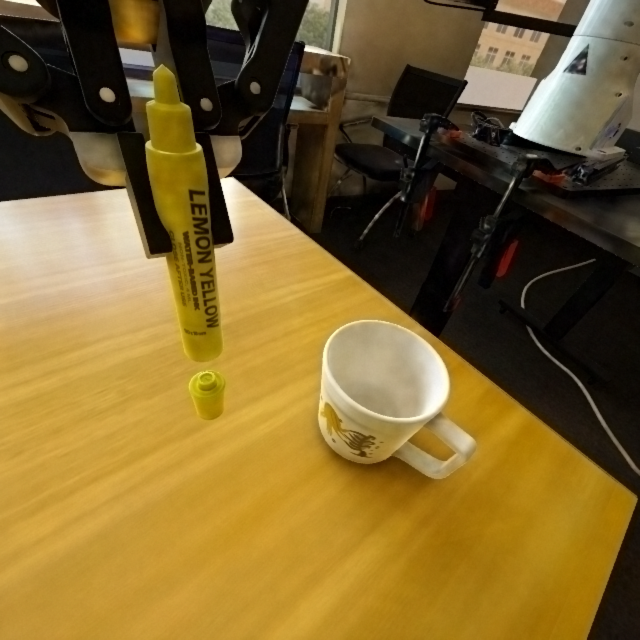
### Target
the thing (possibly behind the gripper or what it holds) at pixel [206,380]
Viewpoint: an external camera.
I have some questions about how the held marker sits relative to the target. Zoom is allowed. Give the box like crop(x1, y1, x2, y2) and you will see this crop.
crop(150, 280, 270, 400)
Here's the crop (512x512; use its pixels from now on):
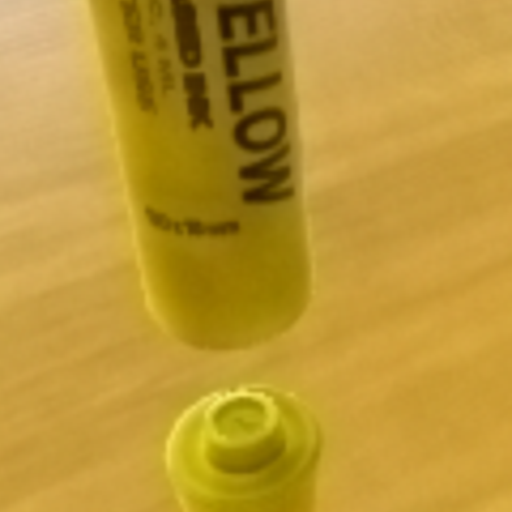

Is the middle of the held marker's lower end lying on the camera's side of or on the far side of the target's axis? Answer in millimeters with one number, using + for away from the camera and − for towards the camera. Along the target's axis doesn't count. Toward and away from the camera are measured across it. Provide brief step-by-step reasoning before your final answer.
Lower end at (233, 294), target at (242, 427)
Gap along the axis ≈ 21.1 mm
Pushed straight on, it lands at (247, 405)
Its miss has a component of 20.6 px away from the camera
Scale that way ≈ 6.48 px/mm
Offset = 20.6 / 6.48 = 3.2 mm
=> 3.2
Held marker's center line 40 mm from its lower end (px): (193, 17)
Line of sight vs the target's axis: 37°
